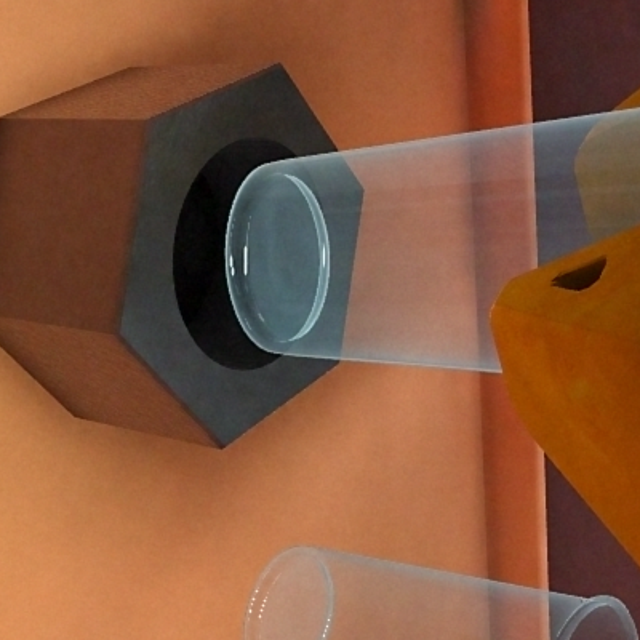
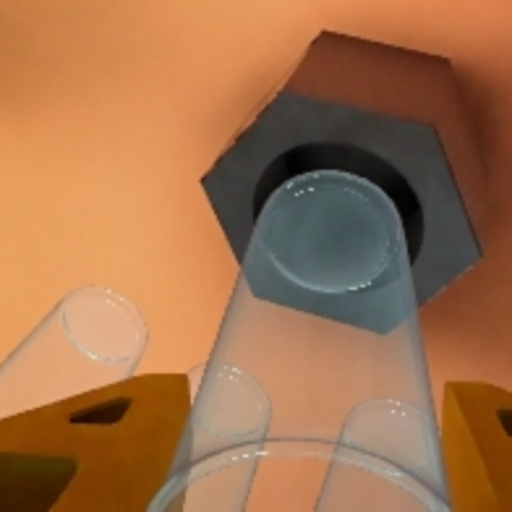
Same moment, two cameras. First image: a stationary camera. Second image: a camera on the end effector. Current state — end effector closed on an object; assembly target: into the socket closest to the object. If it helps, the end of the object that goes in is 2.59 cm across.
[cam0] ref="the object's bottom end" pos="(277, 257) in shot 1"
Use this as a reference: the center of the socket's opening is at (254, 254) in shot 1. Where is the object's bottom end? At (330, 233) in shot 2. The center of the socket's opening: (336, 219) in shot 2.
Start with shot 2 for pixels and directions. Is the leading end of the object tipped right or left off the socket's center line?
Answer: left
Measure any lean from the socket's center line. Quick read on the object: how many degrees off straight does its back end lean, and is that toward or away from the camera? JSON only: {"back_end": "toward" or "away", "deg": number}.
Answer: {"back_end": "toward", "deg": 3.6}
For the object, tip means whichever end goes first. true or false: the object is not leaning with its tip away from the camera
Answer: false
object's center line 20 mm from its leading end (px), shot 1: (426, 253)
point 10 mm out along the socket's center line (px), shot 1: (318, 259)
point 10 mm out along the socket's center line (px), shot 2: (322, 256)
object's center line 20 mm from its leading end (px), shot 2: (322, 319)
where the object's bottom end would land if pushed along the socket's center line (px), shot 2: (335, 220)
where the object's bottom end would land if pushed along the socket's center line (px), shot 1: (254, 255)
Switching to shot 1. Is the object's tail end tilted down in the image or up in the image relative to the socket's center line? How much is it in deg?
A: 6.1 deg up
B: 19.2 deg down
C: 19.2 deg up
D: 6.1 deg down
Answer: A
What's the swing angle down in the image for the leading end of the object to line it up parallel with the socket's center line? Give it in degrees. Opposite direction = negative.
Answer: -6.1
